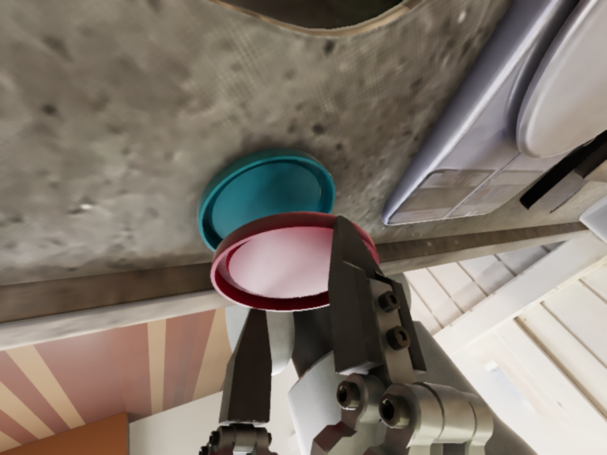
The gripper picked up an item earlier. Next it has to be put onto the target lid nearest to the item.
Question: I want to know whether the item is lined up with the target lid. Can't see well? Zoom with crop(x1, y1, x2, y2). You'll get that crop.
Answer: crop(150, 30, 470, 350)
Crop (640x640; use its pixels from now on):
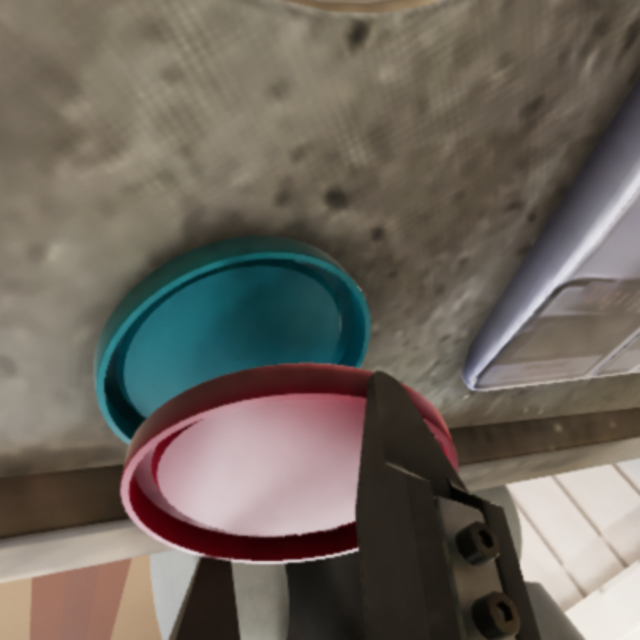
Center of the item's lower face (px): x=290, y=466
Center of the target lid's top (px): x=245, y=373
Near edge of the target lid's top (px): x=195, y=267
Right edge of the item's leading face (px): x=447, y=436
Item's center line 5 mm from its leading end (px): x=291, y=483
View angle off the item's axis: 59°
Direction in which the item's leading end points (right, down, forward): [-0.09, -0.78, 0.62]
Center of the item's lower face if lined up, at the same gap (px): x=287, y=464
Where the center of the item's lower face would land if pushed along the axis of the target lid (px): x=247, y=376
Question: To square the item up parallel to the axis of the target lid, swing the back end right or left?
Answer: Right
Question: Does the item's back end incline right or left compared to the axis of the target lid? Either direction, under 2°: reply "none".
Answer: Left
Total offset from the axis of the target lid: 1.7 mm
